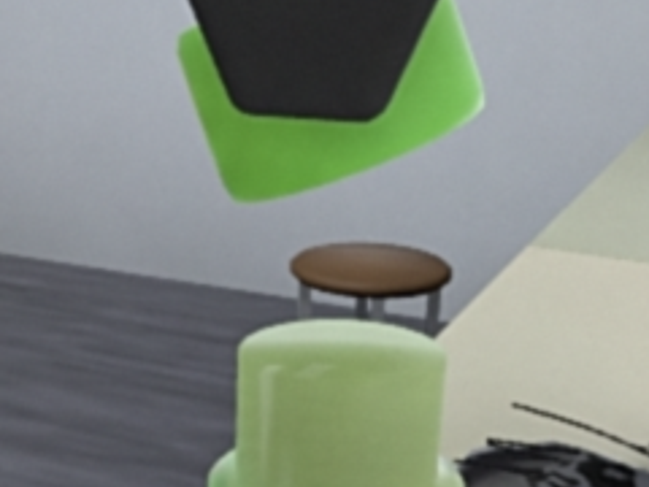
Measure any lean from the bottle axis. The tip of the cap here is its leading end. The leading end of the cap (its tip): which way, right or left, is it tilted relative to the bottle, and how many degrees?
Right, 23.7°
